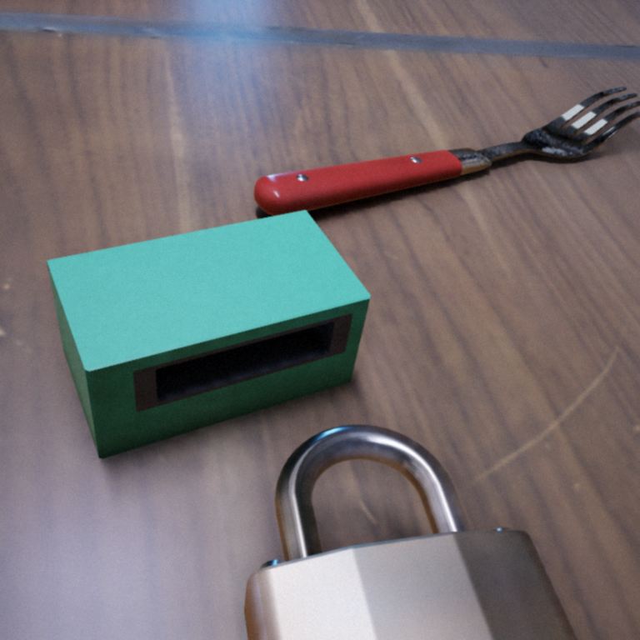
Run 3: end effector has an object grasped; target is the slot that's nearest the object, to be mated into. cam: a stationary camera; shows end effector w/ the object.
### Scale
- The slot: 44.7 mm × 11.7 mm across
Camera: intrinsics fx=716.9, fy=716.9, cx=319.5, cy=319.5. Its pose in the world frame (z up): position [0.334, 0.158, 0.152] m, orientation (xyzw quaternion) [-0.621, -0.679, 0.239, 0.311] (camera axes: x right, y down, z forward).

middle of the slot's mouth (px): (248, 360)
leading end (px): (346, 428)
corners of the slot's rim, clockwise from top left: (155, 369), (334, 321), (328, 353), (157, 402)
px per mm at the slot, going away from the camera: 2.6
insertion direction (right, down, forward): [-0.44, -0.66, 0.60]
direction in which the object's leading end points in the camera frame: [-0.21, -0.69, 0.70]
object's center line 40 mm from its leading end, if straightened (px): (451, 598)
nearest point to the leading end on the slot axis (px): (302, 459)
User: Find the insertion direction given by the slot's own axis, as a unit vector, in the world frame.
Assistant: [-0.88, -0.48, 0.00]
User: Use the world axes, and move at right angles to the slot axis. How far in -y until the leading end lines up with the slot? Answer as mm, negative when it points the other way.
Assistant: +8
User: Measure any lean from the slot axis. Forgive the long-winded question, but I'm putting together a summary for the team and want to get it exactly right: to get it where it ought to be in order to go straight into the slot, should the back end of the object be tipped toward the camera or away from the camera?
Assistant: Away
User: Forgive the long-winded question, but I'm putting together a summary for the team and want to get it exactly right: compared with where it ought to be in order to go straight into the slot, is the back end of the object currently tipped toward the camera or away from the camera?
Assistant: Toward
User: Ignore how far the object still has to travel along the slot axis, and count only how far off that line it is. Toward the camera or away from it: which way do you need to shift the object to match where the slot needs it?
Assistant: Away
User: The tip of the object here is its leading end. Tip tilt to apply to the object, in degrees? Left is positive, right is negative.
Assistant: +12.7°
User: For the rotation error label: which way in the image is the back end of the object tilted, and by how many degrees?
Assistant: Left, 12.7°
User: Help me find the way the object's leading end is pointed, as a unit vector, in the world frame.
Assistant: [-0.97, -0.24, -0.02]
